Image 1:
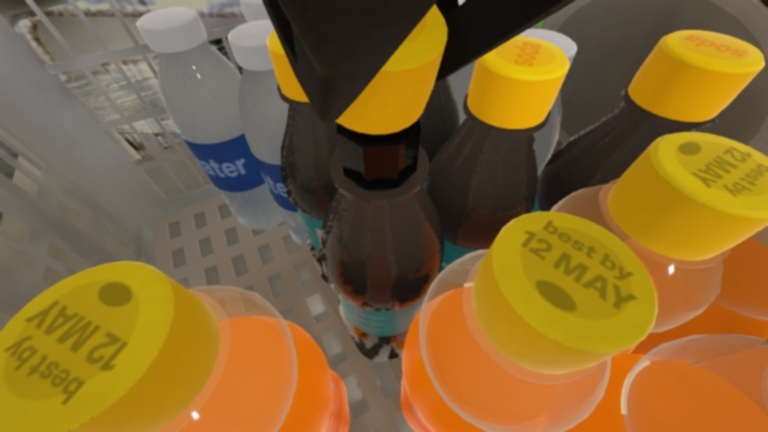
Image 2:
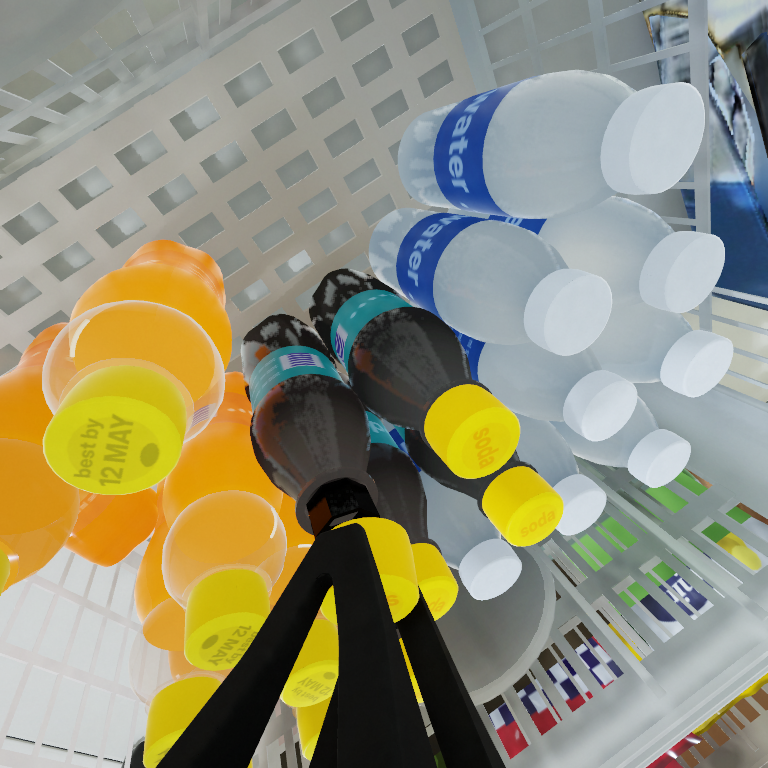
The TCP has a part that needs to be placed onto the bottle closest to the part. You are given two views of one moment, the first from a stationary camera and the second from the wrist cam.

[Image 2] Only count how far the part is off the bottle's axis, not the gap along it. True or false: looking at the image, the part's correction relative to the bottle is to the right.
False
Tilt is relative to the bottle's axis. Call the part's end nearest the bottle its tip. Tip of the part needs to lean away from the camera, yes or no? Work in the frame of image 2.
Yes
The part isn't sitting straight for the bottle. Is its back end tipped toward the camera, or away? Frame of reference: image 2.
Away
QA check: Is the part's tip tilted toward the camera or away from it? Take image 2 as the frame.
The tip is tilted 5° toward the camera.
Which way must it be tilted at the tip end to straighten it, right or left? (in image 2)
left
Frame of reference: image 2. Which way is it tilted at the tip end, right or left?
right
